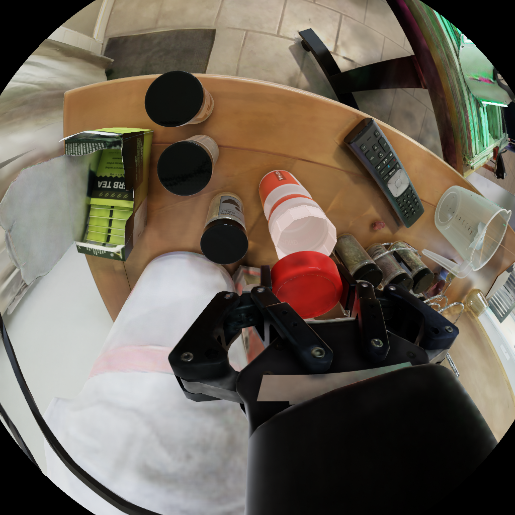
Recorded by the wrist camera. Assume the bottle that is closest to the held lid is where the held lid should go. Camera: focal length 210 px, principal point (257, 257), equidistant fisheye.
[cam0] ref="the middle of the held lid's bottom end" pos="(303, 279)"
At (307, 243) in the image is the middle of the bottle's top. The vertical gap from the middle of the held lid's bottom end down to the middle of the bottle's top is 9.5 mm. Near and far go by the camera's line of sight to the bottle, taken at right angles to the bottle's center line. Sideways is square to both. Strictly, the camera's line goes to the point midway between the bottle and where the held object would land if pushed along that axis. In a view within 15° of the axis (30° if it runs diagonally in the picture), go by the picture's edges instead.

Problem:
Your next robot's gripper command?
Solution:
Tilt the held lid's back end 8° to the right and 4° further from the camera, pivoting on its leading end. Move the held lid 13.4 mm to the right and 22.9 mm nearer to the camera. Then guide it straight on.
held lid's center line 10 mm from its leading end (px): (305, 288)
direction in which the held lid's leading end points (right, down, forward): [0.05, -0.60, 0.80]
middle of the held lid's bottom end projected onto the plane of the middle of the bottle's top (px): (300, 271)
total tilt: 9°
